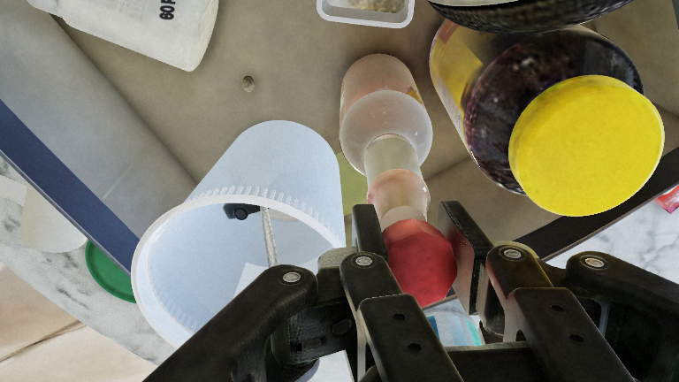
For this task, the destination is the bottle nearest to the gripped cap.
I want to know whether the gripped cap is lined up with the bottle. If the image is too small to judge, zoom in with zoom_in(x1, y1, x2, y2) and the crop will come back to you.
zoom_in(300, 120, 470, 290)
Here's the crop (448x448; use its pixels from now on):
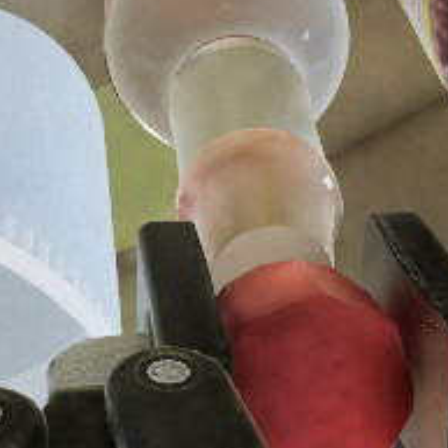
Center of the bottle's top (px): (271, 279)
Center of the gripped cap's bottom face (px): (287, 353)
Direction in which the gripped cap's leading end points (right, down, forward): [-0.07, -0.24, 0.97]
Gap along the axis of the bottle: 25.2 mm
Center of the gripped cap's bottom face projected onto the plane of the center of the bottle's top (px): (267, 247)
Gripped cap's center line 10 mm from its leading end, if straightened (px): (296, 403)

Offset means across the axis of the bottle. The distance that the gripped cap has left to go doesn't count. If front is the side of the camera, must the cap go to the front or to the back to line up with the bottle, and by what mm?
To the back, 5.3 mm.

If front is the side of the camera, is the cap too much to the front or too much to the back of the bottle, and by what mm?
Too much to the front, 5.3 mm.

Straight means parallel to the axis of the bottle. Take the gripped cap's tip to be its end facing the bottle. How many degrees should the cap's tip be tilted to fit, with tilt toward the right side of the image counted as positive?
8°

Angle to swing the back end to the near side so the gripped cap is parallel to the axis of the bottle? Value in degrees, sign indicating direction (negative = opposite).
-13
